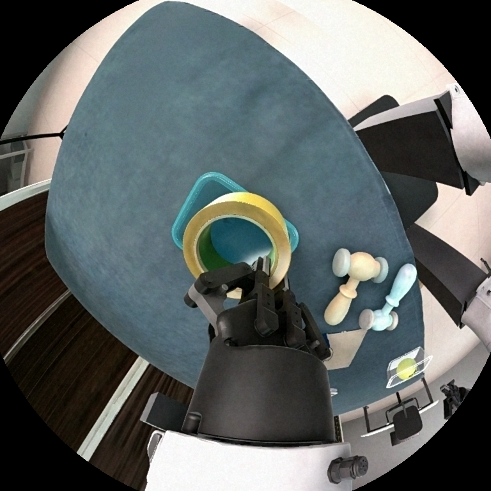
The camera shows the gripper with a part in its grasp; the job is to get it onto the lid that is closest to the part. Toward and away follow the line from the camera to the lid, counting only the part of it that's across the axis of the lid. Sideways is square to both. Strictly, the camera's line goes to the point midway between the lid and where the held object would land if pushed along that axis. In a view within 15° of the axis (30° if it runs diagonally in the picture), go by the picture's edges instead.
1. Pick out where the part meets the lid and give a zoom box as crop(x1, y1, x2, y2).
crop(120, 110, 380, 370)
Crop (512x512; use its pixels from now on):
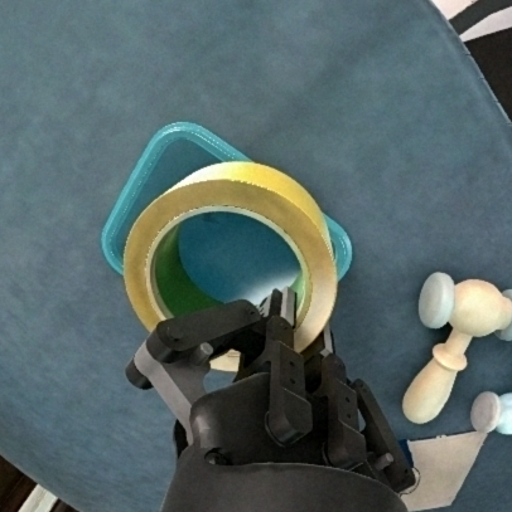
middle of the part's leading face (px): (239, 250)
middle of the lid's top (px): (217, 252)
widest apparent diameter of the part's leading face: 176 px
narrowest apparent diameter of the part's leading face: 161 px
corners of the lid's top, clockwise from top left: (170, 114), (362, 250), (256, 362), (94, 255)
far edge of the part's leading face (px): (208, 316)
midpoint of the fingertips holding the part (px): (295, 318)
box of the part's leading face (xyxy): [155, 161, 329, 324]
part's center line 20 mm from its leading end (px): (234, 264)
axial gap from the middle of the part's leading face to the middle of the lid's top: 5 mm
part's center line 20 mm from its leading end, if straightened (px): (234, 264)
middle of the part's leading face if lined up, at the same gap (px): (215, 256)
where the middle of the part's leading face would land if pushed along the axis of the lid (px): (241, 247)
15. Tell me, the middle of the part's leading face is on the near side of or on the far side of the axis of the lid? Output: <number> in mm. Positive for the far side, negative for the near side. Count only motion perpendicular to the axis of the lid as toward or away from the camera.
-10
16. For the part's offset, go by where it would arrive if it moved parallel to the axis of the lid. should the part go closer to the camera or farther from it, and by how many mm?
farther from the camera, 10 mm
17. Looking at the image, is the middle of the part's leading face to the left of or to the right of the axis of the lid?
right
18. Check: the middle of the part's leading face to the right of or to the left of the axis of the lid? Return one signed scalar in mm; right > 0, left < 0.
12
